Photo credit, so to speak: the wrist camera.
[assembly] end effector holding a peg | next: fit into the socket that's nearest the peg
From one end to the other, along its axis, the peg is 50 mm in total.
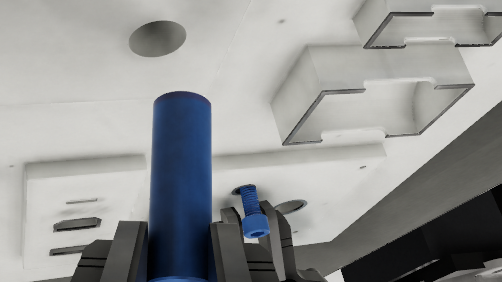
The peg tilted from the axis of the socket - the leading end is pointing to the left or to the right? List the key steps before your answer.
Leading end at (182, 104)
30 mm back along its center line: (180, 208)
If it were straight, that would be at (206, 205)
The difference has a component of 26.2 px to the left
At about 3.93 px/mm, that's 26.2 / 3.93 = 6.7 mm
Its tail end leans asin(6.7 / 30) = 13° that way, so its leading end points to the right
So: Right
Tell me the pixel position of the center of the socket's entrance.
(157, 39)
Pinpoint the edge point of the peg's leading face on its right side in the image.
(211, 103)
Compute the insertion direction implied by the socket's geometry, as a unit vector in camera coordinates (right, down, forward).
[-0.22, -0.89, 0.40]
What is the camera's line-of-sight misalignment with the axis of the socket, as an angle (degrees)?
54
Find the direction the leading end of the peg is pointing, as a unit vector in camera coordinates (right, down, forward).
[0.00, -0.92, 0.40]
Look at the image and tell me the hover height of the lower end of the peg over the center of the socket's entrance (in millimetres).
22.6
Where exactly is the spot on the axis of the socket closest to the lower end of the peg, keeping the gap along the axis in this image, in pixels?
(173, 106)
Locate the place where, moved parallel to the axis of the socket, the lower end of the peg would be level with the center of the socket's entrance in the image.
(166, 38)
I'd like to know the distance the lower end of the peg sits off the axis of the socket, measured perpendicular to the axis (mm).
2.5
